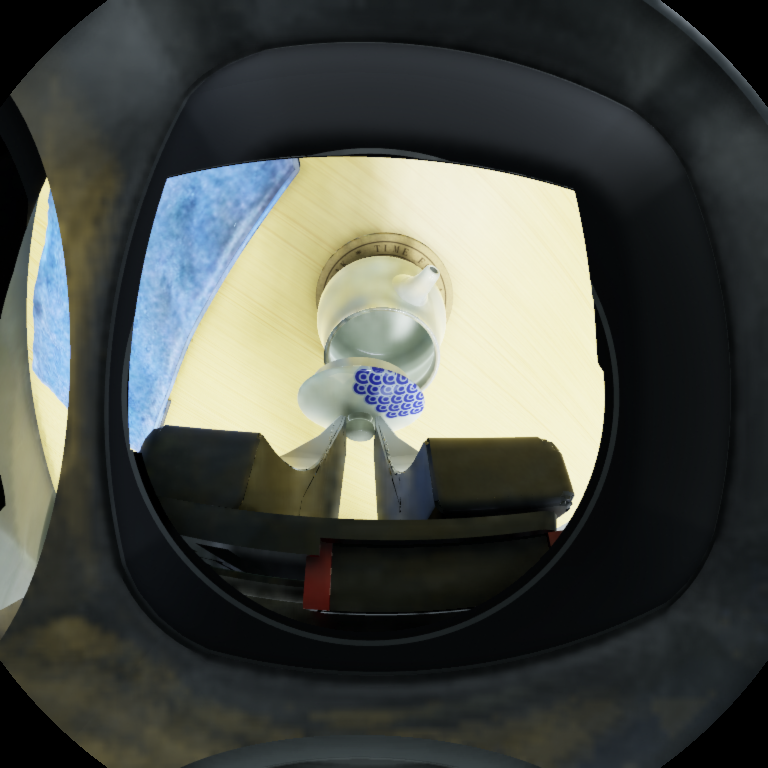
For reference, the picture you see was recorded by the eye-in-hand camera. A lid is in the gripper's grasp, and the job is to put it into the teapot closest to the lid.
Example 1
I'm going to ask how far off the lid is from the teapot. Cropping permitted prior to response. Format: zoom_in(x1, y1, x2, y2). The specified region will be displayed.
zoom_in(210, 240, 460, 490)
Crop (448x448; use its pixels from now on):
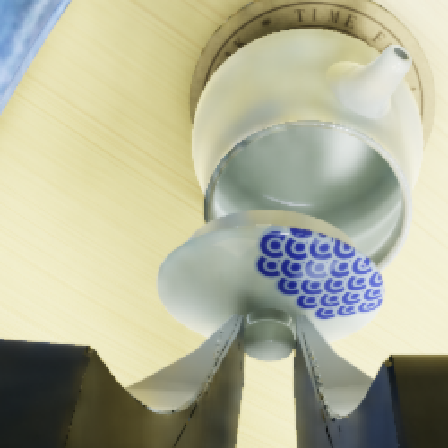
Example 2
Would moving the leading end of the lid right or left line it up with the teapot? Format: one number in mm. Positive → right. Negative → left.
+10.2
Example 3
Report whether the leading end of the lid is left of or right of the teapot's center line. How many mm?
10.2 mm left
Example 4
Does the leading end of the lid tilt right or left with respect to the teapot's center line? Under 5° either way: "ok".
ok
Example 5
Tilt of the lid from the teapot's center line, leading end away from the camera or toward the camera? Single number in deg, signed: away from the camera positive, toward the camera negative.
-18
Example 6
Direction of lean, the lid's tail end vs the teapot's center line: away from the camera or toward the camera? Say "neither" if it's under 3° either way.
Away
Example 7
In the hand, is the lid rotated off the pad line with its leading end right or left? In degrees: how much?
0°
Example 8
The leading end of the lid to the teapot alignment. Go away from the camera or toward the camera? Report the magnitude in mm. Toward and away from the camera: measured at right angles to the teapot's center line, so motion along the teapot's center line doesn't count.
8.5 mm toward
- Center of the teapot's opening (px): (308, 218)
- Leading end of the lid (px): (271, 264)
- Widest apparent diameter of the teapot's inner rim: 195 px
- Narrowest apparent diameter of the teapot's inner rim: 165 px
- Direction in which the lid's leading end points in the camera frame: [0.00, -0.82, 0.58]
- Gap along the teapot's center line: 11.8 mm
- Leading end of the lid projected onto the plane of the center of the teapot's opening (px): (273, 240)
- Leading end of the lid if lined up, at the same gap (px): (308, 241)
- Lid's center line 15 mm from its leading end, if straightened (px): (269, 298)
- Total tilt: 18°
